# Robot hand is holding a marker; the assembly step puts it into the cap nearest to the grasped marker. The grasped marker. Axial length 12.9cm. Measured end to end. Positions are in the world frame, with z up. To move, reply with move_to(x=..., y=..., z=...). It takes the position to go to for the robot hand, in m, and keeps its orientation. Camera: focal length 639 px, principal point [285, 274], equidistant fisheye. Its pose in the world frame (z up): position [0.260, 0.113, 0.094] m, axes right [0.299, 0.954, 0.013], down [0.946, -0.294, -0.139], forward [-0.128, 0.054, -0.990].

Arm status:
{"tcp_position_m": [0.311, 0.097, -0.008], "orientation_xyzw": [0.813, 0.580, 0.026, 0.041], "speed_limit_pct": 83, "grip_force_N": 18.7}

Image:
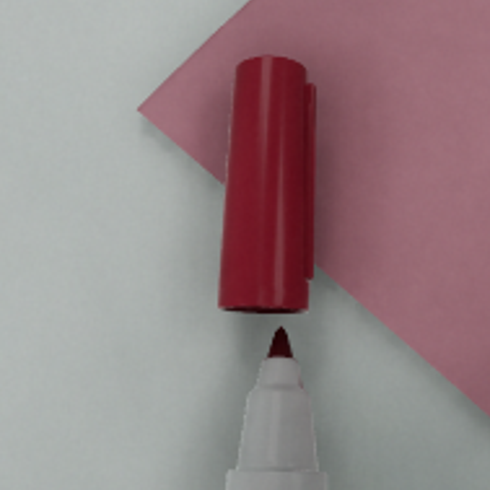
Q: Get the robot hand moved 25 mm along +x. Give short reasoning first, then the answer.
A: Now at [0.311, 0.097, -0.008]
Move by [0.025, 0.000, 0.000]
x: 0.311 + 0.025 = 0.336
y: 0.097 + 0.000 = 0.097
z: -0.008 + 0.000 = -0.008
Final answer: move_to(x=0.336, y=0.097, z=-0.008)
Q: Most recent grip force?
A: 18.7 N
